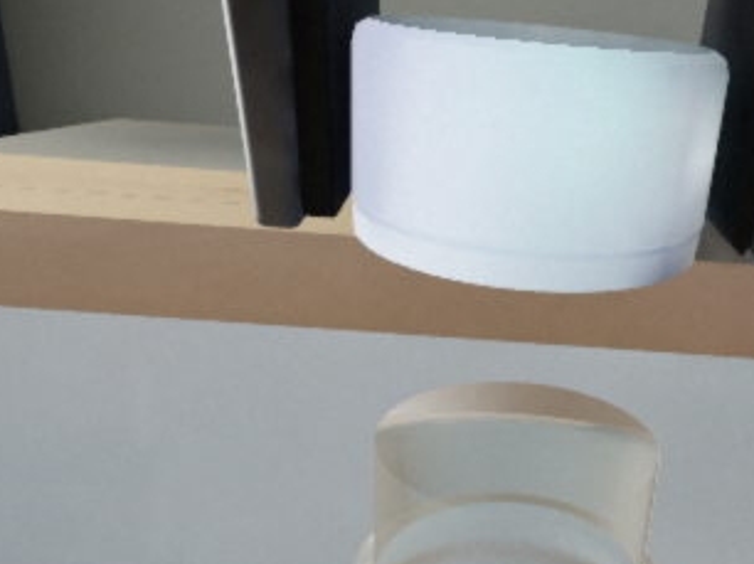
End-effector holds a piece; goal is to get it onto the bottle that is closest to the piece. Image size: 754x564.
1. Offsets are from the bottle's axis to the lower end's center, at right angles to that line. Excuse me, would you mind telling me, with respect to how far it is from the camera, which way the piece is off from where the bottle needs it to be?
Too far from the camera
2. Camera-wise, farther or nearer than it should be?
Farther
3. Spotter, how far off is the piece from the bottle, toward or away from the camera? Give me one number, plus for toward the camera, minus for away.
-4.7 mm
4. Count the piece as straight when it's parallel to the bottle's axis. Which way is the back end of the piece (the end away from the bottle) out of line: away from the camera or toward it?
Toward it
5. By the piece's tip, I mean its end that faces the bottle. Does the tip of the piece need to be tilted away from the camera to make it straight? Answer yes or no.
no
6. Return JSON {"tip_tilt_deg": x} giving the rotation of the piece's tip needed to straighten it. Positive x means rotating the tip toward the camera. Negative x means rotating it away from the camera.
{"tip_tilt_deg": 4}
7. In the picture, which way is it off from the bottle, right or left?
left
